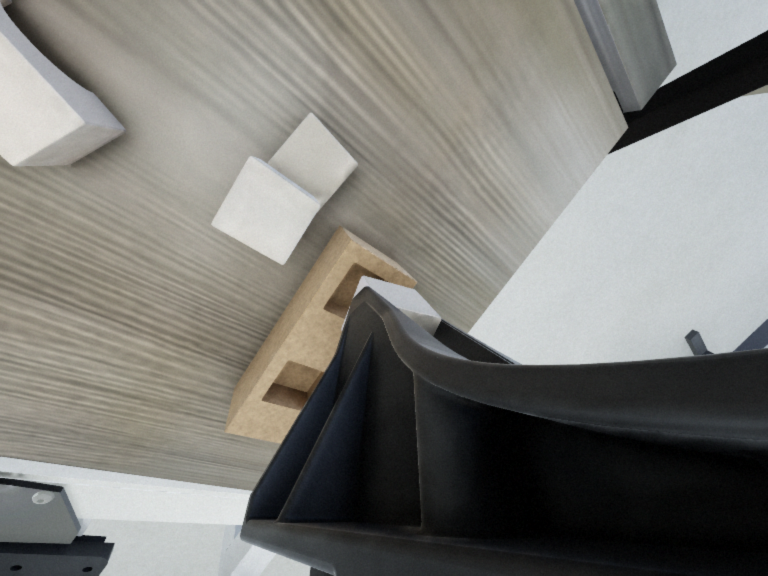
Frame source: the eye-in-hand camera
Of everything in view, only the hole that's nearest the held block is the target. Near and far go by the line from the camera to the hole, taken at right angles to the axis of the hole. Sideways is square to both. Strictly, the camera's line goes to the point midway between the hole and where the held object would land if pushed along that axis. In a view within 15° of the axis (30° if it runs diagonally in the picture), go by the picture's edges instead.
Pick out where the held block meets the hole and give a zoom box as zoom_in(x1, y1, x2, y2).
zoom_in(270, 220, 420, 370)
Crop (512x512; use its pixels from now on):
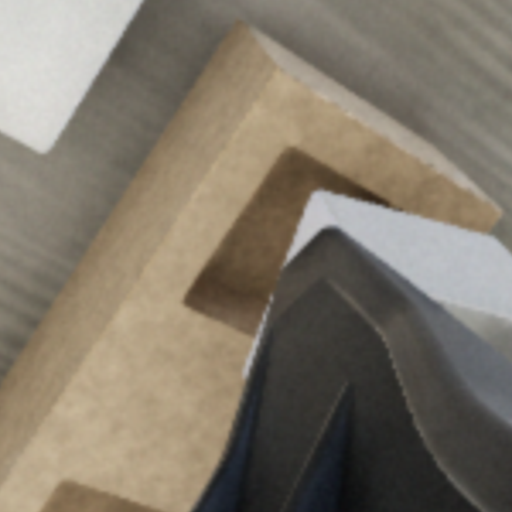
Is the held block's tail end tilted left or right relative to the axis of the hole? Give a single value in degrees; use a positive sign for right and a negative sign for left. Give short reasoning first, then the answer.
Leading end at (371, 305)
10 mm back along its center line: (391, 340)
If it were straight, that would be at (393, 340)
The difference has a component of 1.3 px left
At about 7.52 px/mm, that's 1.3 / 7.52 = 0.2 mm
Its tail end leans asin(0.2 / 10) = 1° that way, so its leading end points right
So: -1
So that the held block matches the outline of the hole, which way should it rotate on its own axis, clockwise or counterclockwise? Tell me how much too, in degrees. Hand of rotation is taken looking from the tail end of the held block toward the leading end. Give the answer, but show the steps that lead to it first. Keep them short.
Across its leading end, its midline runs from (335, 392) to (410, 212)
Matched to the hole, that would run from (313, 385) to (432, 222)
So it's rolled about 14° counterclockwise
So: Clockwise, 14 deg
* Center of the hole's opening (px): (312, 266)
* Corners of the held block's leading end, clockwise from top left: (313, 185), (499, 238), (422, 409), (240, 374)
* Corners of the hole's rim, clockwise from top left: (288, 141), (438, 231), (333, 376), (179, 303)
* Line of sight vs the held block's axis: 32 deg
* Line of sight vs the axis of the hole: 29 deg
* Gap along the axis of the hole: 17.9 mm
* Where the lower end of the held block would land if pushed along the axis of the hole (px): (339, 253)
